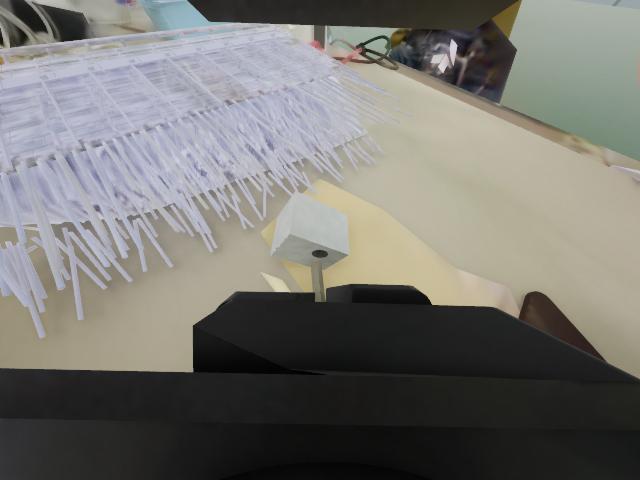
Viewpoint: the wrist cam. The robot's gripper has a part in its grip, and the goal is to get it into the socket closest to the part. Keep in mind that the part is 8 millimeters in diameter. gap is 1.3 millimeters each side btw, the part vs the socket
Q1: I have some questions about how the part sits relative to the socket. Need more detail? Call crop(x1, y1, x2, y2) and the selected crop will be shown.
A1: crop(250, 230, 350, 330)
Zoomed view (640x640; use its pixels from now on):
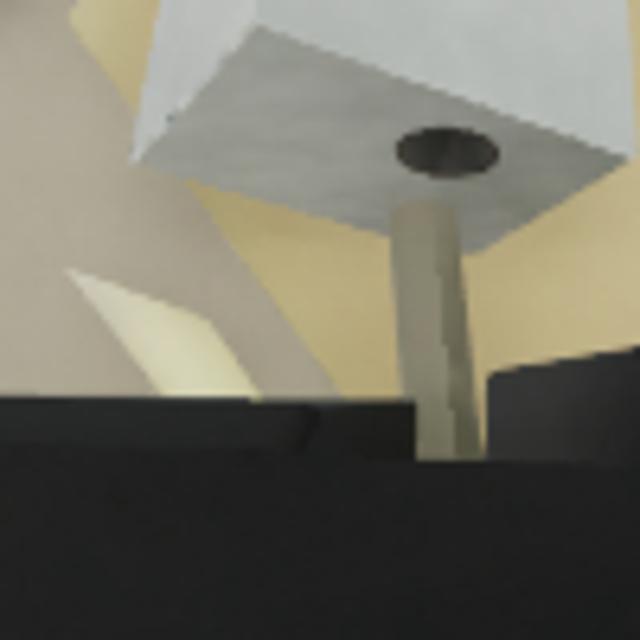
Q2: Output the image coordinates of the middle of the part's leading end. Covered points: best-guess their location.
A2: [422, 213]
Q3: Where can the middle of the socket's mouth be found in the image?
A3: [447, 153]
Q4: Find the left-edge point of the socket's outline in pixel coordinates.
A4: [401, 151]
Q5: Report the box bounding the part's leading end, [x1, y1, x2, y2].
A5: [387, 197, 456, 228]
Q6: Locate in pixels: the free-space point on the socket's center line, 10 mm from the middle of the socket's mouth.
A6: [444, 232]
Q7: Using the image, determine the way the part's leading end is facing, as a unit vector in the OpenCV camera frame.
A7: [-0.09, -0.84, 0.54]
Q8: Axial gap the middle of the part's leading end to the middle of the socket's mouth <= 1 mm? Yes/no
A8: No
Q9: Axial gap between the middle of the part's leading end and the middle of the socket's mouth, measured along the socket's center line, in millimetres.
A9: 6.3 mm
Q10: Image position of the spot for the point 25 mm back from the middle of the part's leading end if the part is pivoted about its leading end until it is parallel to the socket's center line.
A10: [412, 432]
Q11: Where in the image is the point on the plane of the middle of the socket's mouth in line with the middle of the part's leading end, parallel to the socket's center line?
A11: [424, 165]
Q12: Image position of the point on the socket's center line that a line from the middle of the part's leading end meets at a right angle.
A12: [445, 202]
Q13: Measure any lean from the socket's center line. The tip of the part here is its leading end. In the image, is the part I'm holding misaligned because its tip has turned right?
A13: No
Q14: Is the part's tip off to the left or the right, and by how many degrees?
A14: The left, 7.1°
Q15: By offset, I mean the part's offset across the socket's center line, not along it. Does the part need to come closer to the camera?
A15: Yes.
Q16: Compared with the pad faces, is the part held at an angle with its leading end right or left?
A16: Left
